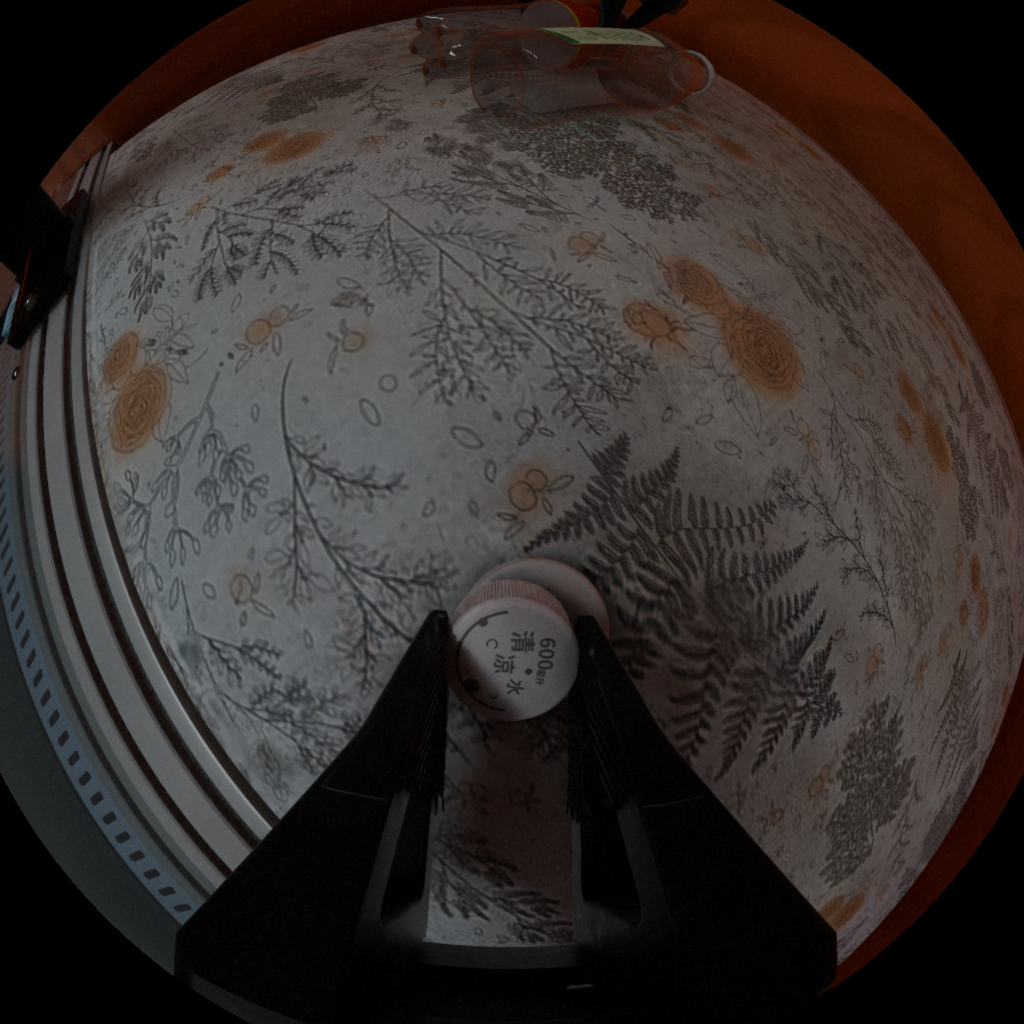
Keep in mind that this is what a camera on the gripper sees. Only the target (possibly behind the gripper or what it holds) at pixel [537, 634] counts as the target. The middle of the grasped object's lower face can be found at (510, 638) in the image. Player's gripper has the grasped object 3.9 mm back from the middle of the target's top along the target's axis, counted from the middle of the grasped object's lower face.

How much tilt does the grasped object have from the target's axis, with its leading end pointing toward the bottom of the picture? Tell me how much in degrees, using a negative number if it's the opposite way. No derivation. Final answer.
-10.5
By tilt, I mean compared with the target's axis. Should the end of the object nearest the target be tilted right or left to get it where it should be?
left
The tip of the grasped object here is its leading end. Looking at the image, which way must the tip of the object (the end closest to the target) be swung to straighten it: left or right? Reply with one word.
left
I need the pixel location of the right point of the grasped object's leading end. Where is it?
(571, 638)
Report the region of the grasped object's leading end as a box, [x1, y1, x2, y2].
[448, 579, 571, 693]
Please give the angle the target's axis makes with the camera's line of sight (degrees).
12.2 degrees
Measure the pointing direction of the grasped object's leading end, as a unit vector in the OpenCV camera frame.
[-0.02, -0.02, 1.00]
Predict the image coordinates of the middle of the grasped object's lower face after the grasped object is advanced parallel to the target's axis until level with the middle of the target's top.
(508, 636)
